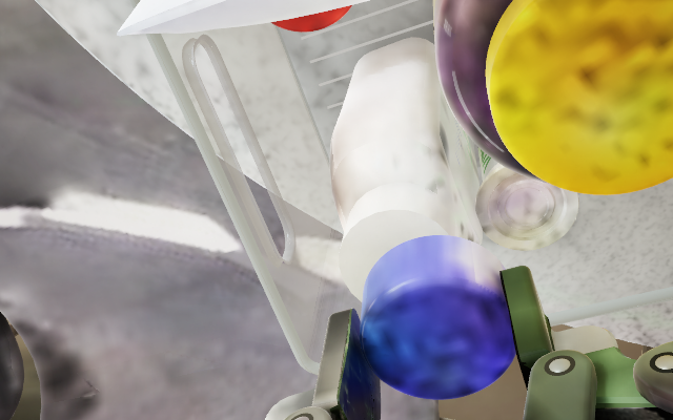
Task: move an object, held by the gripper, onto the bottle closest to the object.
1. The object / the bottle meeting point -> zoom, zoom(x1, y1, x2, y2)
zoom(250, 80, 590, 420)
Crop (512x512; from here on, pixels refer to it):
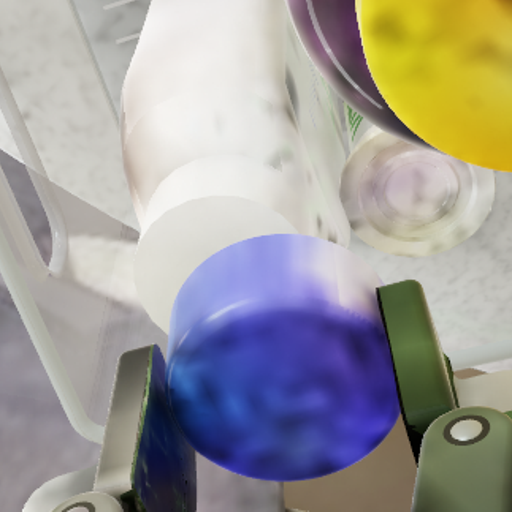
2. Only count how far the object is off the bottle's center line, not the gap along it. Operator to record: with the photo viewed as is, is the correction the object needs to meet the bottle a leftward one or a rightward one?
Leftward
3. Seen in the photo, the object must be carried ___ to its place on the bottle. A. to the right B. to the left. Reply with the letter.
B
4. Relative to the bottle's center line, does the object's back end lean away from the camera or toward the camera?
away
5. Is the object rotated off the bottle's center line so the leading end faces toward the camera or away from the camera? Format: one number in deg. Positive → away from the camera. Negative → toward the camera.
-5
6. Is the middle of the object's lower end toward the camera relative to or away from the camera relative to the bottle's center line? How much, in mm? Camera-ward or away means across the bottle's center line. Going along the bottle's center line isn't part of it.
toward, 8.5 mm
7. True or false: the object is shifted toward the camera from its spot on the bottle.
True
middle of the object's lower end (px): (281, 328)
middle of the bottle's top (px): (223, 277)
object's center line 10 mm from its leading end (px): (284, 368)
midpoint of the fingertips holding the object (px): (284, 356)
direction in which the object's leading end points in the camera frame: [0.06, -0.55, 0.83]
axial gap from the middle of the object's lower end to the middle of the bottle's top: 29.4 mm
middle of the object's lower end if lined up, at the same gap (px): (218, 367)
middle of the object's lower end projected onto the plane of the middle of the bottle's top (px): (279, 241)
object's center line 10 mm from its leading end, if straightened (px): (282, 363)
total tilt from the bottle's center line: 6°
